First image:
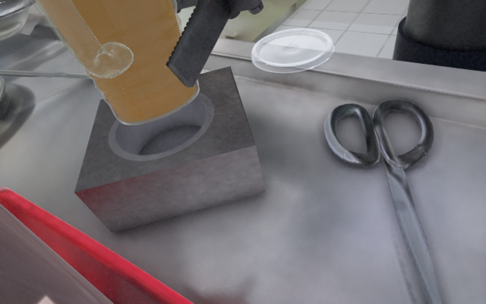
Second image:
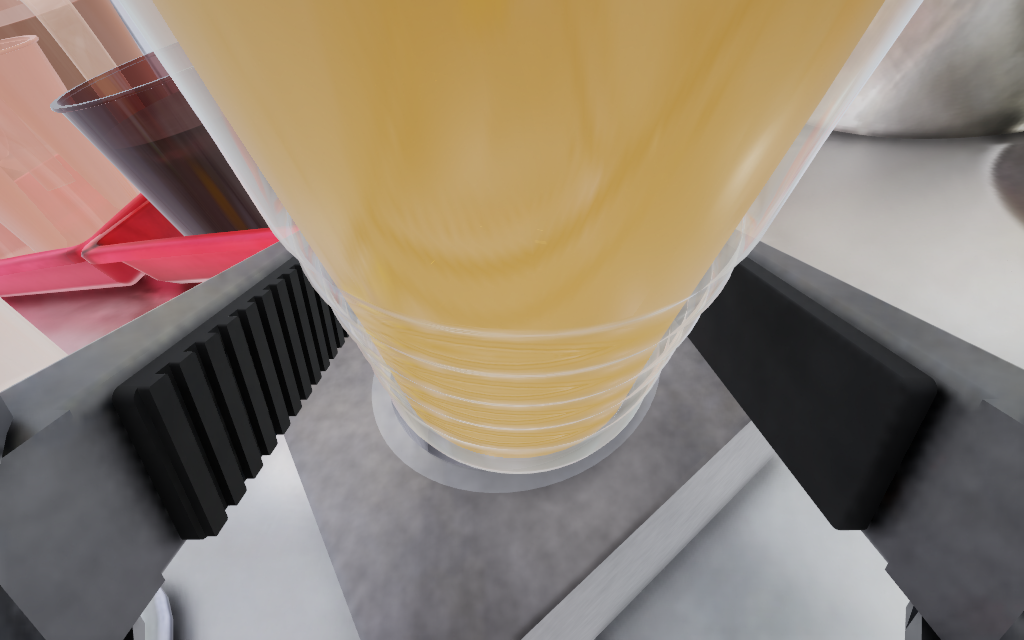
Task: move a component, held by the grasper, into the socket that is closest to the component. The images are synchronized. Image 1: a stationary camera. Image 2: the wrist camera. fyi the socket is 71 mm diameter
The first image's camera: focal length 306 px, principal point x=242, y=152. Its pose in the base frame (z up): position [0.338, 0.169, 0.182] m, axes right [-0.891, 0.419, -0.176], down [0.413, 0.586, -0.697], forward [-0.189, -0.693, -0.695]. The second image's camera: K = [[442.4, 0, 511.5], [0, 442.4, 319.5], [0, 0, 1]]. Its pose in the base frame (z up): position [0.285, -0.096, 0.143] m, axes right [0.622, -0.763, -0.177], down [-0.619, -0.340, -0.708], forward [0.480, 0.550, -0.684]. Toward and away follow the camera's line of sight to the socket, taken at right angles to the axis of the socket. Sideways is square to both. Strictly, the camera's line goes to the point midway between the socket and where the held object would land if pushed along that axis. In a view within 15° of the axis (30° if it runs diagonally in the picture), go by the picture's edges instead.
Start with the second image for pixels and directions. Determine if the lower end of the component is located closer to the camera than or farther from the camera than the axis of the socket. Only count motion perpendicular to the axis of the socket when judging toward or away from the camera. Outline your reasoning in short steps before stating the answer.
The second image: lower end at x=516, y=352, socket at x=510, y=353
The first image: lower end at x=160, y=104, socket at x=161, y=120
Let g be the gap along the axis, d the offset away from the second image's camera, and s the offset to the right in the second image
s ≈ 1.7 mm
In the second image it looks -0.3 mm out along the axis: 0.68 g + 0.73 d - 0.01 s = -0.3
In the first image it looks 11.6 mm out along the axis: 0.83 g - 0.42 d + 0.36 s = 11.6
Solving: g = 8.9 mm, d = -8.6 mm
Final answer: Closer
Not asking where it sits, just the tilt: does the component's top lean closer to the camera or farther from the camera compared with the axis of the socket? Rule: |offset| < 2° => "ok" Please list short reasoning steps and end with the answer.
If it were straight, the component would be seen about 43° from end-on
It's seen about 34° from end-on
Its top leans 43 - 34 = 9° closer to the camera, so its lower end points farther from the camera
Final answer: Closer
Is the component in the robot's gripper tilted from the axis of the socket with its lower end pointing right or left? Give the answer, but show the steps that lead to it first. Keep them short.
Lower end at x=516, y=352
50 mm back along its center line: x=517, y=185
If it were straight, that would be at x=469, y=170
The difference has a component of 41.2 px right
At about 5.74 px/mm, that's 41.2 / 5.74 = 7.2 mm
Its top leans asin(7.2 / 50) = 8° that way, so its lower end points left
Final answer: Left
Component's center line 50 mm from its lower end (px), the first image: x=128, y=37
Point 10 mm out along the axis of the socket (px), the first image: x=156, y=110
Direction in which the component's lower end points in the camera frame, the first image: [0.27, 0.80, 0.53]
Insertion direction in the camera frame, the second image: [0.18, 0.71, 0.68]
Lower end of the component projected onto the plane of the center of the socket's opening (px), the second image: x=522, y=374
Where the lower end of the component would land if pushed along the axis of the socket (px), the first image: x=164, y=113
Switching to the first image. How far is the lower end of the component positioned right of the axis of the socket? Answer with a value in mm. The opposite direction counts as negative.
4.2
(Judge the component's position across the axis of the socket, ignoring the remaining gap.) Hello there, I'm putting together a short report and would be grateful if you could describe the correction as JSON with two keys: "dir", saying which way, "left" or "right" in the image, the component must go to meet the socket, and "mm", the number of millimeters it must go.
{"dir": "left", "mm": 4.2}
